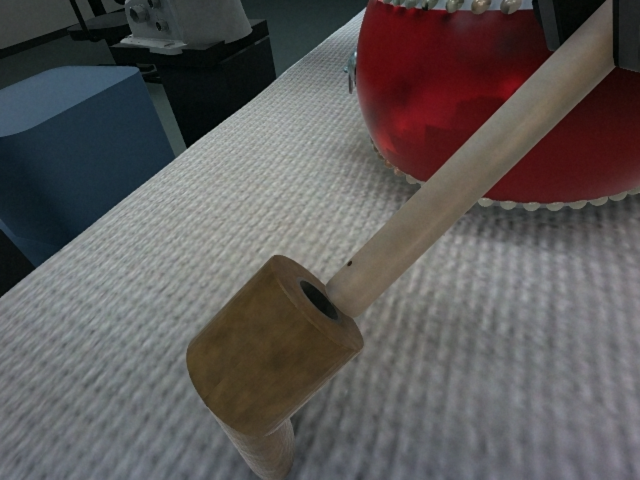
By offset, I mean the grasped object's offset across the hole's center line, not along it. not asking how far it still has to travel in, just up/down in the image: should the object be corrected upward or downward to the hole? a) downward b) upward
b
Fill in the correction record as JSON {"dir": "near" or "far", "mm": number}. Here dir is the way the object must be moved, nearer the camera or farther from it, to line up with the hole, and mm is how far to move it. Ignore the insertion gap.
{"dir": "near", "mm": 6.2}
